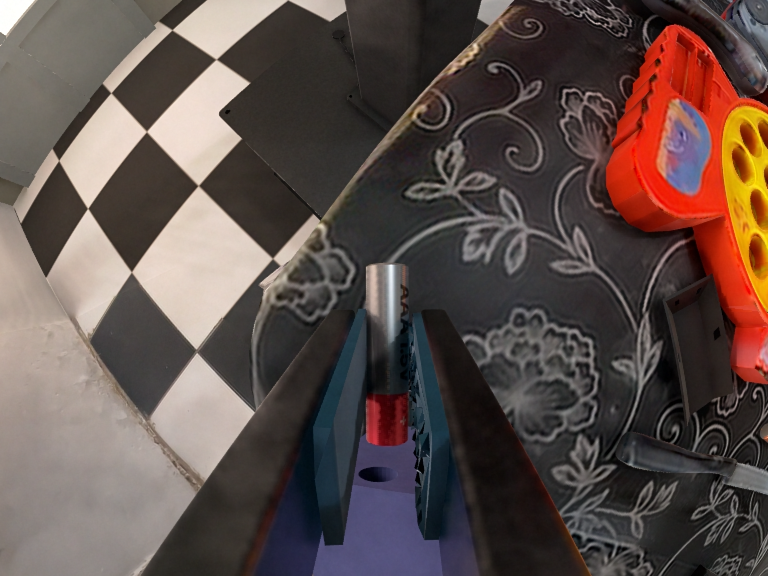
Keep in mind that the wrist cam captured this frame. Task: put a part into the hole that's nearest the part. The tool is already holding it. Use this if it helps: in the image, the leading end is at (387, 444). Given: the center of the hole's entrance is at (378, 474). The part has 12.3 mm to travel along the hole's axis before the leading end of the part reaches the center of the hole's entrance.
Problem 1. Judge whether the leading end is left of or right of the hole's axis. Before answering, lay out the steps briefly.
Leading end at (387, 444), hole at (378, 474)
Gap along the axis ≈ 12.3 mm
Pushed straight in, it lands at (386, 488)
Its miss has a component of 8.6 px right
Scale that way ≈ 3.77 px/mm
Offset = 8.6 / 3.77 = 2.3 mm
Answer: right
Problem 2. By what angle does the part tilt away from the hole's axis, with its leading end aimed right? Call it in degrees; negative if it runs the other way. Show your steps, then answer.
Leading end at (387, 444)
30 mm back along its center line: (387, 324)
If it were straight, that would be at (388, 324)
The difference has a component of 1.5 px left
At about 4.19 px/mm, that's 1.5 / 4.19 = 0.4 mm
Its rear end leans asin(0.4 / 30) = 1° that way, so its leading end points right
Answer: +1
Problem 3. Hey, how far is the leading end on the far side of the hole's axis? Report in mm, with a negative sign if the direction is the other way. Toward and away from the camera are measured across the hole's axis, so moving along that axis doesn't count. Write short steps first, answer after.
Leading end at (387, 444), hole at (378, 474)
Gap along the axis ≈ 12.3 mm
Pushed straight in, it lands at (386, 488)
Its miss has a component of 13.8 px towards the camera
Scale that way ≈ 1.53 px/mm
Offset = 13.8 / 1.53 = 9.0 mm
Answer: -9.0
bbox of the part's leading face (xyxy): [366, 437, 408, 451]
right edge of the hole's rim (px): (397, 474)
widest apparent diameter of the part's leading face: 42 px
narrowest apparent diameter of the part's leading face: 14 px
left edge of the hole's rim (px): (358, 473)
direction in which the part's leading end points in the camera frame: [0.00, 1.00, -0.07]
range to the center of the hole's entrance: 10.8 cm
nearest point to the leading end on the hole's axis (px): (378, 433)
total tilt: 1°
